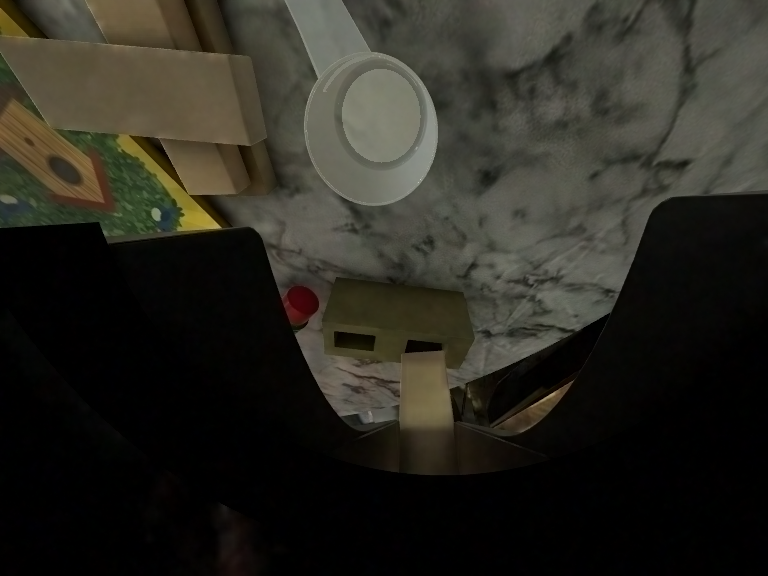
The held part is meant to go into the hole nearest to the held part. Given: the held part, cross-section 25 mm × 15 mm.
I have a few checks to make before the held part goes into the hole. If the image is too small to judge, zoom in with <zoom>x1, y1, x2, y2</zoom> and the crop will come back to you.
<zoom>330, 270, 610, 550</zoom>
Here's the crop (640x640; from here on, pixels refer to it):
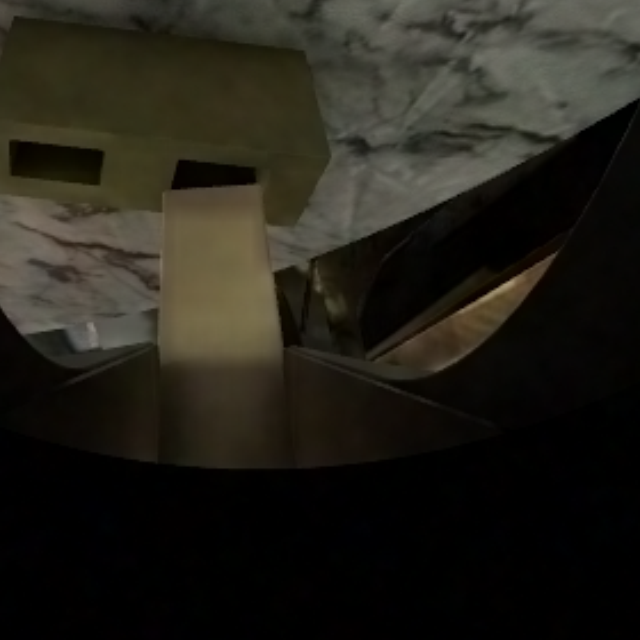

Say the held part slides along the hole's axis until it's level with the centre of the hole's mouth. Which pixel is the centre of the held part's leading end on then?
(211, 168)

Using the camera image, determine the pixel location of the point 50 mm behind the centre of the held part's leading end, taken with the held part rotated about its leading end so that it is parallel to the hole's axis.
(226, 420)

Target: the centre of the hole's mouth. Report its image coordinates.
(219, 182)

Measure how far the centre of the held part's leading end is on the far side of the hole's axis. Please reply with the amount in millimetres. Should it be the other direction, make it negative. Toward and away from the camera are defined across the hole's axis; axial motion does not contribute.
-6.5

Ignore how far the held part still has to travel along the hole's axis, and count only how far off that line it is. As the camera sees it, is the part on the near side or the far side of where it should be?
the near side

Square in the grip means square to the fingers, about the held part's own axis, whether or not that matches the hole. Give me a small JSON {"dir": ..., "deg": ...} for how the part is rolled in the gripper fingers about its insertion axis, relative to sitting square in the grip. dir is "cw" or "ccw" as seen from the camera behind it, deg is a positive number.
{"dir": "ccw", "deg": 5}

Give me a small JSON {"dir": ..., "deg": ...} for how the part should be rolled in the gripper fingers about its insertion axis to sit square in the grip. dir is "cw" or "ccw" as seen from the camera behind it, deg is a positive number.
{"dir": "cw", "deg": 5}

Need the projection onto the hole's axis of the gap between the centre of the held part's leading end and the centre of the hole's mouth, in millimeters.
12.0 mm

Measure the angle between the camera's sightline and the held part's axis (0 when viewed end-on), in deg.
50°

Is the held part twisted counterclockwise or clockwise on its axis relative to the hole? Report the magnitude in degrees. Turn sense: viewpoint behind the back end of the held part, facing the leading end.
Counterclockwise, 17°

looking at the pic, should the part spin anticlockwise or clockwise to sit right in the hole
clockwise

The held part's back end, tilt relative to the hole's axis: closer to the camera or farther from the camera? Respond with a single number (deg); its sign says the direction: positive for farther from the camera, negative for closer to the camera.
-6

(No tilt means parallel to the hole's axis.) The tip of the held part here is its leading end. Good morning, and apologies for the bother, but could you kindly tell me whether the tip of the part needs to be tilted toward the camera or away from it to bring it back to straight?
Toward

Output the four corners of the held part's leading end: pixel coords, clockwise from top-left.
(162, 189), (260, 182), (264, 221), (171, 226)

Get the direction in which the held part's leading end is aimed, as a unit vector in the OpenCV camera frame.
[0.08, -0.56, 0.82]

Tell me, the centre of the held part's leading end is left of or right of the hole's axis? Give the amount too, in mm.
Left, 2.0 mm

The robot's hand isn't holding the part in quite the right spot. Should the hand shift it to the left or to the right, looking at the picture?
It should shift it to the right.

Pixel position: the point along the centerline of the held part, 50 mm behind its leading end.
(225, 408)

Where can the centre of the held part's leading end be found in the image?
(214, 205)
